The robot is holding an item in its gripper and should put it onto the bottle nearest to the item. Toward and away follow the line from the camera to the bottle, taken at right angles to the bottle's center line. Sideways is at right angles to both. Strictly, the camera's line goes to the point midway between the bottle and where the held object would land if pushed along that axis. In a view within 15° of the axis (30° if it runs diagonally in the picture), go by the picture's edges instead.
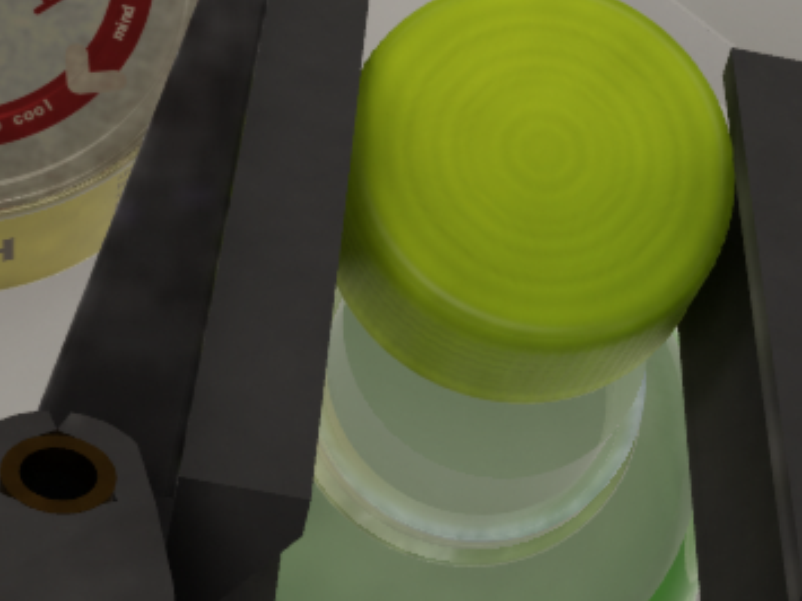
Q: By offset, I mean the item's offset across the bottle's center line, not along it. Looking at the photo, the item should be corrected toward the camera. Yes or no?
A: Yes
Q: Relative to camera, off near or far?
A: Far
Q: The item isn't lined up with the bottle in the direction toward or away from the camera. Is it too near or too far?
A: Too far
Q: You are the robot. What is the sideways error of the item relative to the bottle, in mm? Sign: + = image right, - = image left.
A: -3 mm
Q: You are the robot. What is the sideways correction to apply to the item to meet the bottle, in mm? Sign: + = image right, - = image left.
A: +3 mm
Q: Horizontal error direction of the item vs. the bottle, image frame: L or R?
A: L
